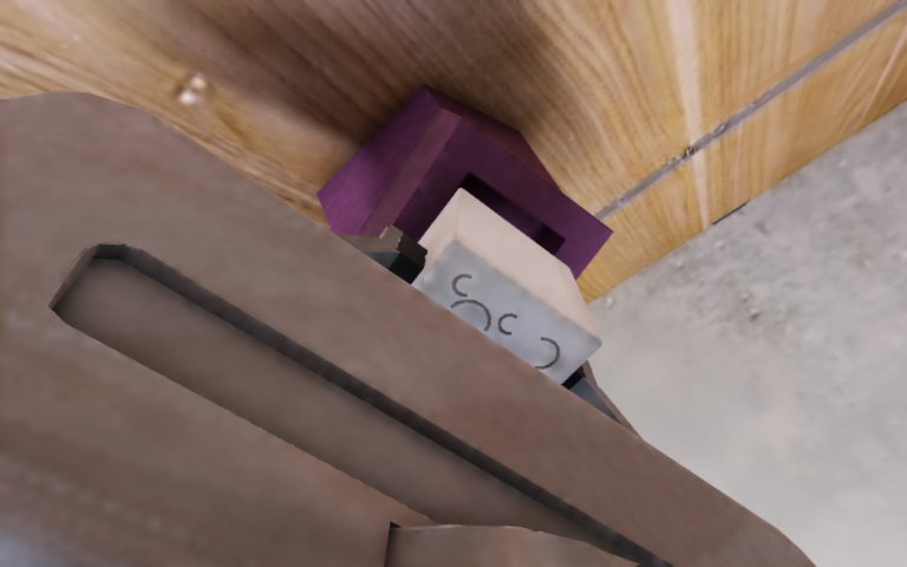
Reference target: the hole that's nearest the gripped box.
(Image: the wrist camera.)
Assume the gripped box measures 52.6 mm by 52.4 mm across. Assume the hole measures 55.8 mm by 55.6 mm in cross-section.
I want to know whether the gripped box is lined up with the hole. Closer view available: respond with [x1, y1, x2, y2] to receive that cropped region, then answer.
[300, 50, 660, 410]
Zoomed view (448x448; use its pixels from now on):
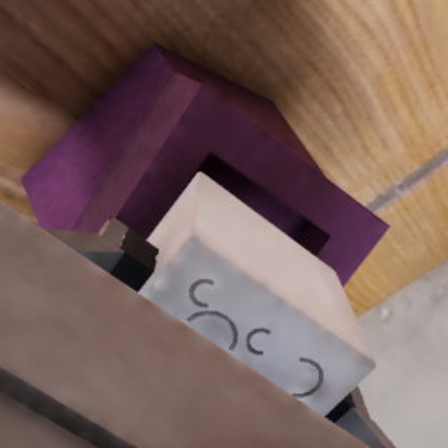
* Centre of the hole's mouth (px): [225, 264]
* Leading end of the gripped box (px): [216, 285]
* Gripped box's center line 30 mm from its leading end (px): [216, 333]
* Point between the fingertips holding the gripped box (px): [221, 321]
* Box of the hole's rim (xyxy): [112, 150, 331, 358]
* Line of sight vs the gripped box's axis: 25°
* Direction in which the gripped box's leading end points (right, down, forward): [0.04, -0.43, 0.90]
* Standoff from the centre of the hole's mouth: 16.5 mm
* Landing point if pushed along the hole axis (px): [202, 265]
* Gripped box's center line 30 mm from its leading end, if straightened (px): [249, 331]
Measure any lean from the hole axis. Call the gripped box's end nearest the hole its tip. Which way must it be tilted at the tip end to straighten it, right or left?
left
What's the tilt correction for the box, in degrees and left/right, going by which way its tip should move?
17° left
